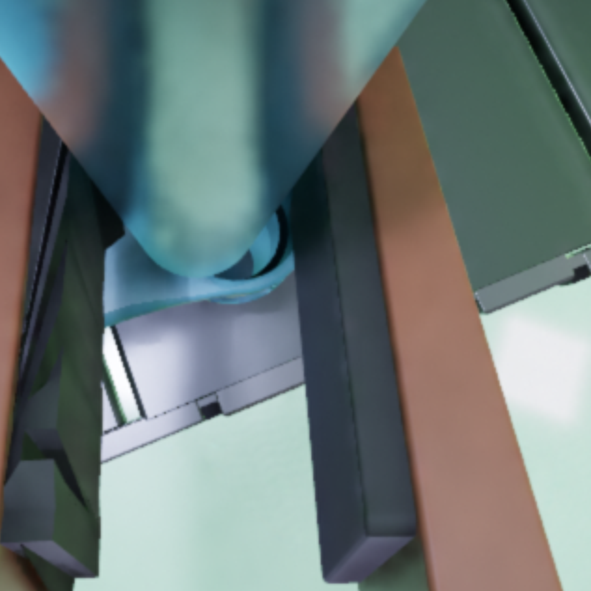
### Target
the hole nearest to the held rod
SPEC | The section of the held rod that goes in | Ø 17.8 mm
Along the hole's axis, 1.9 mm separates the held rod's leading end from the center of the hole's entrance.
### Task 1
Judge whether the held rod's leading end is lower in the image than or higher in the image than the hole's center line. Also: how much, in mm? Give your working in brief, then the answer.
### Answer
Lower end at [196, 215], hole at [235, 212]
Gap along the axis ≈ 1.9 mm
Pushed straight in, it lands at [196, 218]
Its miss has a component of 5.6 px toward the bottom of the picture
Scale that way ≈ 6.83 px/mm
Offset = 5.6 / 6.83 = 0.8 mm
=> 0.8 mm lower

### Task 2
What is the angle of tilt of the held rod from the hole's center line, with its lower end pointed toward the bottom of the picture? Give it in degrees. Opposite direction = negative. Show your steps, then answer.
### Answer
Lower end at [196, 215]
50 mm back along its center line: [195, 127]
If it were straight, that would be at [197, 117]
The difference has a component of 10.5 px toward the bottom of the picture
At about 11.3 px/mm, that's 10.5 / 11.3 = 0.9 mm
Its top leans asin(0.9 / 50) = 1° that way, so its lower end points toward the top of the picture
=> -1

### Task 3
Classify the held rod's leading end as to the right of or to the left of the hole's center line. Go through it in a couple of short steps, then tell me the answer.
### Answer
Lower end at [196, 215], hole at [235, 212]
Gap along the axis ≈ 1.9 mm
Pushed straight in, it lands at [196, 218]
Its miss has a component of 39.6 px to the left
Scale that way ≈ 6.89 px/mm
Offset = 39.6 / 6.89 = 5.7 mm
=> left
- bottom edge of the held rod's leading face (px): [196, 278]
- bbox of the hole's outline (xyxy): [169, 147, 302, 279]
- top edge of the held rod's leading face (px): [196, 155]
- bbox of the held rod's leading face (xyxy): [134, 155, 257, 278]
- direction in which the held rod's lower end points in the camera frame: [0.00, 0.25, 0.97]
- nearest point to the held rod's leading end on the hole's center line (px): [236, 210]
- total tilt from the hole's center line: 1 degree
